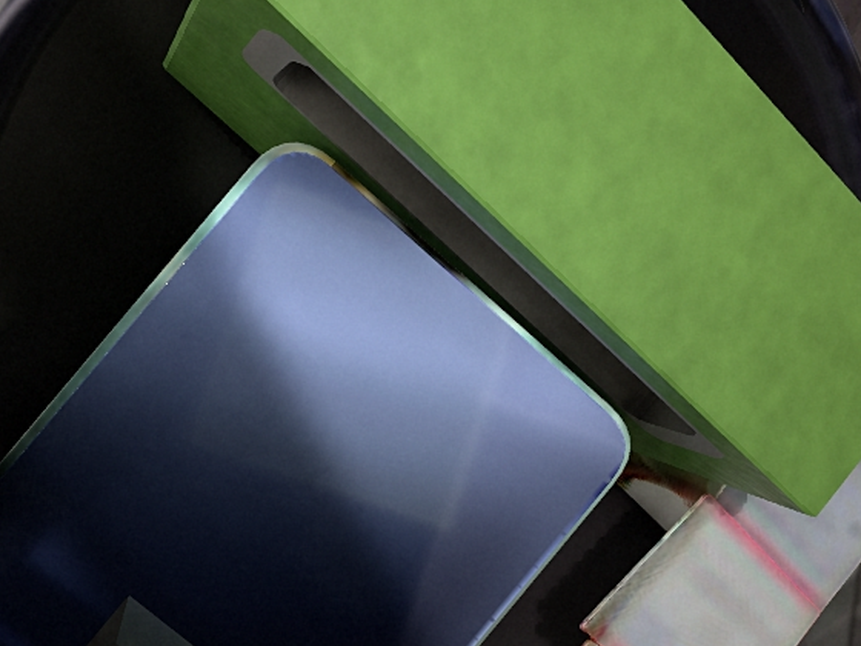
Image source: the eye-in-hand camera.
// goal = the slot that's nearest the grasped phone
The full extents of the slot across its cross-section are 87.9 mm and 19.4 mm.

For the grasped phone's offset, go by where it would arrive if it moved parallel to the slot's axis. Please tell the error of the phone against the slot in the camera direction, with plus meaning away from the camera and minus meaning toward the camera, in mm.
+14 mm

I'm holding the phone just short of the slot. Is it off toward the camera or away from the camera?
It's off away from the camera.

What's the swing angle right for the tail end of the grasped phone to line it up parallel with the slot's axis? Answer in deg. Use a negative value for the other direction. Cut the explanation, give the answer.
1.2

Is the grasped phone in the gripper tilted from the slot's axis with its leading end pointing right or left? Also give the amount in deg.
1.2° right

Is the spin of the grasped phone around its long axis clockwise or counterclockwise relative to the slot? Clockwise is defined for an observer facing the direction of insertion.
Counterclockwise

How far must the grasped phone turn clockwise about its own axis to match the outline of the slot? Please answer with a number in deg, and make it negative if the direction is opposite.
8.0
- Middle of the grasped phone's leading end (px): [467, 286]
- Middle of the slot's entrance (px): [489, 263]
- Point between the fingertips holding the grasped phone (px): [176, 641]
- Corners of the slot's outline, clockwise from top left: [268, 80], [297, 55], [704, 440], [634, 418]
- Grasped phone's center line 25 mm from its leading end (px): [374, 396]
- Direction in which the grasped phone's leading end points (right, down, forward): [0.64, -0.77, 0.02]
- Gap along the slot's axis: 2 mm
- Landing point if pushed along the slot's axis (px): [473, 277]
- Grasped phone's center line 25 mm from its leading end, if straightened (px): [377, 398]
